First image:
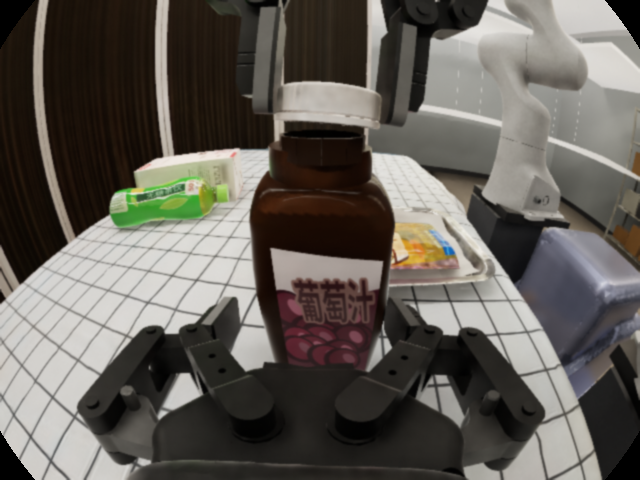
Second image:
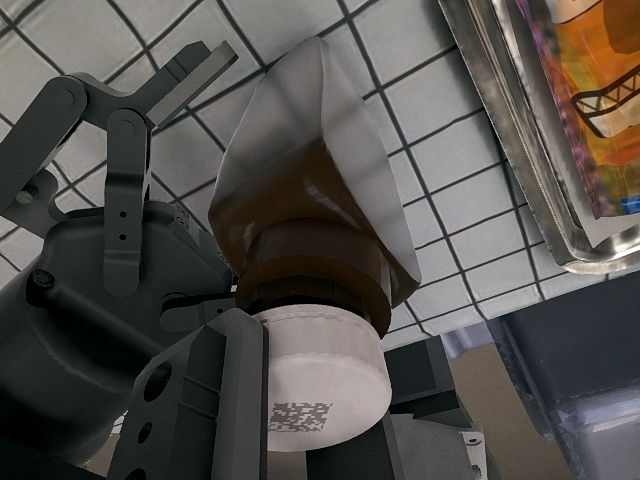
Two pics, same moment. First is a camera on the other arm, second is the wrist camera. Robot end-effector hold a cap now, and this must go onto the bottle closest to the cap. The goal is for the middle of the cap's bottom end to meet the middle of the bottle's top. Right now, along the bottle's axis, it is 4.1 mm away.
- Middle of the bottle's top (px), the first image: (322, 133)
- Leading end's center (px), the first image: (327, 123)
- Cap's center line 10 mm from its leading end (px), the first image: (329, 97)
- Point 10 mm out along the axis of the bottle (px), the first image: (322, 107)
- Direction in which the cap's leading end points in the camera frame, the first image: [-0.08, 0.90, 0.43]
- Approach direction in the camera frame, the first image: [-0.01, 0.87, 0.50]
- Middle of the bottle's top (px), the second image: (301, 338)
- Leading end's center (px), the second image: (299, 359)
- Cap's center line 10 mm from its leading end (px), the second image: (302, 399)
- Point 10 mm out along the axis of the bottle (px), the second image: (300, 376)
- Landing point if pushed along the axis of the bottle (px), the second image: (300, 345)
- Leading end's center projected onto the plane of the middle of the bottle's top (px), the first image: (326, 134)

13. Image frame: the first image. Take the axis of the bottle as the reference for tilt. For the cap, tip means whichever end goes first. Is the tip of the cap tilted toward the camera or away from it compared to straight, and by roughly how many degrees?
Toward the camera, 5°

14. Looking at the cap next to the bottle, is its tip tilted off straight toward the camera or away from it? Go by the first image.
Its tip is tilted off toward the camera.

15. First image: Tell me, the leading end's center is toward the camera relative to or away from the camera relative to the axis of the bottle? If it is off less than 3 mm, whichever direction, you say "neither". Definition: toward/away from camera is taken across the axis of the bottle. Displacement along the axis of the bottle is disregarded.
neither

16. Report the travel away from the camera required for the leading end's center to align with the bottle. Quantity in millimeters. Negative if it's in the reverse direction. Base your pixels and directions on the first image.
2

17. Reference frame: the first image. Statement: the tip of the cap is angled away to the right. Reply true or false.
false

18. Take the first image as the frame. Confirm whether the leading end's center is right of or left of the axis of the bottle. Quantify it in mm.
Right, 2 mm

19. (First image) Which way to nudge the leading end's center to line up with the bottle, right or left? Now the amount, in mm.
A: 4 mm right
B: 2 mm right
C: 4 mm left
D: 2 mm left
D
